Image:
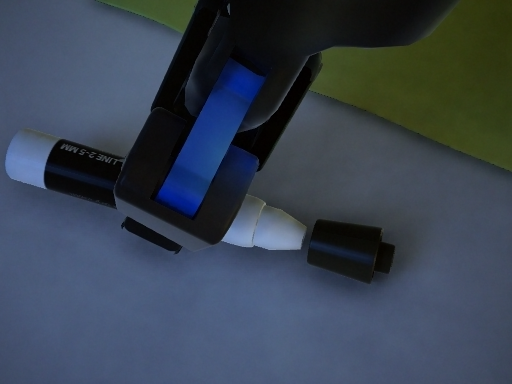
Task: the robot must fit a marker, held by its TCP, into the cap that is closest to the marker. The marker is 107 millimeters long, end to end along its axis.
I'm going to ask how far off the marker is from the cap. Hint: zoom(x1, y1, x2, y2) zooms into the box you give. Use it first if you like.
zoom(220, 170, 350, 300)
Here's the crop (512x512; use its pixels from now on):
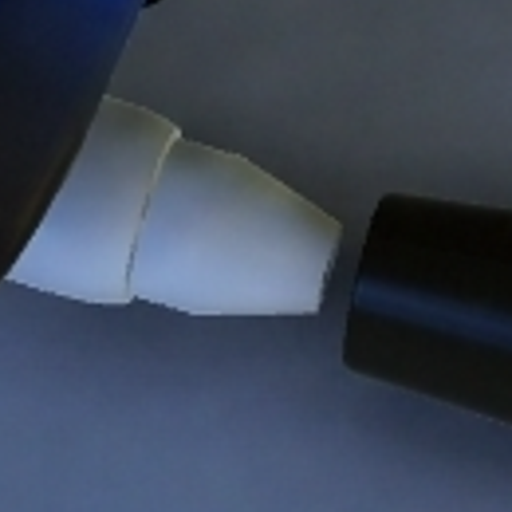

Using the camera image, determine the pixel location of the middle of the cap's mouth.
(366, 280)

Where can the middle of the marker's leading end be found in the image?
(329, 268)

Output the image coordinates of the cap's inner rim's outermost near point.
(356, 278)

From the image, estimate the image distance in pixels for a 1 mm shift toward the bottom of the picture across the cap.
11.5

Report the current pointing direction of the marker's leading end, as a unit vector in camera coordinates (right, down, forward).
[0.95, 0.28, -0.14]

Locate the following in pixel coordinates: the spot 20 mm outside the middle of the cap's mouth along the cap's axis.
(146, 229)

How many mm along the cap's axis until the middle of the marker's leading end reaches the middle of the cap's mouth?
3.1 mm

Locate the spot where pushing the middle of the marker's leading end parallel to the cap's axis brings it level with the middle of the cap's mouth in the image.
(363, 276)

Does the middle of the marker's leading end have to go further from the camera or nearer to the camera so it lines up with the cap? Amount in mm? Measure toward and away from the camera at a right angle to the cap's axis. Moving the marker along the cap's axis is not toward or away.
Can't tell exactly from this view: somewhere between 0.0 mm and 13.0 mm further. I'd look again from closer, or from another side.

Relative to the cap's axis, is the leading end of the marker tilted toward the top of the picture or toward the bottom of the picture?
Down

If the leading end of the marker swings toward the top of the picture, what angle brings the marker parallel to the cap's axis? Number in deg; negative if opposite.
3

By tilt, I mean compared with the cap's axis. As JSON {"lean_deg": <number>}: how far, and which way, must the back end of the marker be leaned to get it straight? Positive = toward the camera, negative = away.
{"lean_deg": -3}

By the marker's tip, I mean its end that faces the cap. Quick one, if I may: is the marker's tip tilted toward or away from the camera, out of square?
Away
